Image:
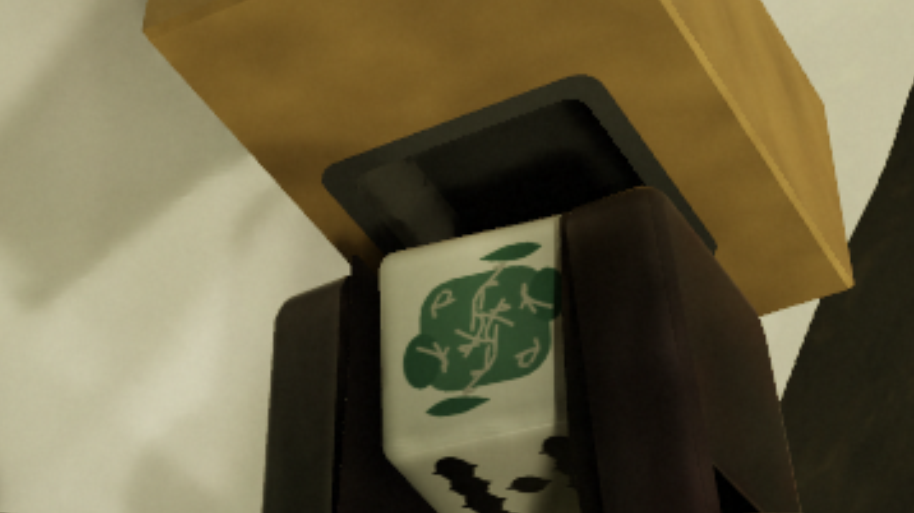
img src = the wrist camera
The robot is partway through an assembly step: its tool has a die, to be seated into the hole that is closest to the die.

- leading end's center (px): (516, 278)
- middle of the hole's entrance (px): (522, 214)
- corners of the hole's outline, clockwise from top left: (346, 179), (580, 93), (692, 249), (470, 322)
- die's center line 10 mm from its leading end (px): (525, 402)
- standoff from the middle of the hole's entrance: 8.0 mm
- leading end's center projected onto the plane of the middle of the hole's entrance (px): (515, 196)
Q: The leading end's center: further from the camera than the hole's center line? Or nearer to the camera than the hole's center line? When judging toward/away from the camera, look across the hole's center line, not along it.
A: nearer
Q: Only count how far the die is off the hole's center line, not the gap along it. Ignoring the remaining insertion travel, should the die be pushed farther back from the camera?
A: Yes.
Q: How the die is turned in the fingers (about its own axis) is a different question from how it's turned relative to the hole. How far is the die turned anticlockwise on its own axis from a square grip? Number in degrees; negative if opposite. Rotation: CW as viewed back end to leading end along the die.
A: -9
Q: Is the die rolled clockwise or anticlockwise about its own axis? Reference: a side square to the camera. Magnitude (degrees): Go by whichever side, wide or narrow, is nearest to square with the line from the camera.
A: 16° anticlockwise
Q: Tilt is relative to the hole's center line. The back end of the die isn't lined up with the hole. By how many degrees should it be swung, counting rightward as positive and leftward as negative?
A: -3°
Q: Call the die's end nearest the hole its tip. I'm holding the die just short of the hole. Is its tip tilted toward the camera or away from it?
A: Toward the camera.
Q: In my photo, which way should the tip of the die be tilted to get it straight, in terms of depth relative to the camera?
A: Away from the camera
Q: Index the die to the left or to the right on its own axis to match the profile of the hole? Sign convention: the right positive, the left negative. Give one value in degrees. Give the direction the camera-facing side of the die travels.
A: -9
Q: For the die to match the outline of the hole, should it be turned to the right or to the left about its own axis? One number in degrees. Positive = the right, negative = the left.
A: -9
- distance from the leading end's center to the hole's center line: 2.2 mm
